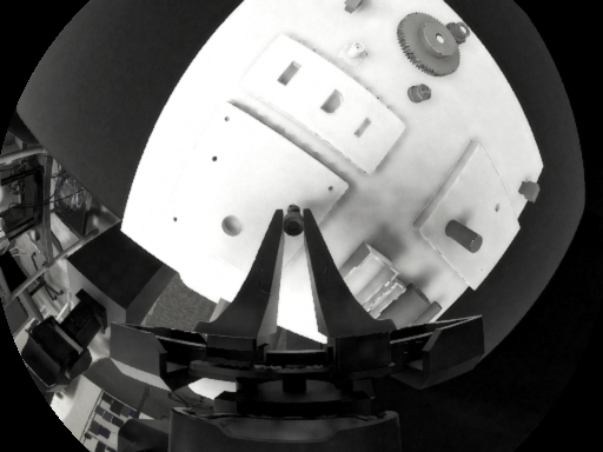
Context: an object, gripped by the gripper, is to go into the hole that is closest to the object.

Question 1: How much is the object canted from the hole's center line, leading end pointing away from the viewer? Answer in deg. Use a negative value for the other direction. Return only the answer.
-2
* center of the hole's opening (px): [293, 210]
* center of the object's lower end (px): [294, 210]
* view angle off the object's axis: 20 deg
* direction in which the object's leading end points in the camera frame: [-0.02, -0.41, 0.91]
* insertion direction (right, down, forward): [-0.05, -0.37, 0.93]
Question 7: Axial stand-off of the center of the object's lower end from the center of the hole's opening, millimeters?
Unclear at this size: about 0 to 13 mm. A closer look would help.
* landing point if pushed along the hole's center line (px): [294, 206]
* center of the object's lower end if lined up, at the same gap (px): [293, 213]
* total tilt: 3 deg
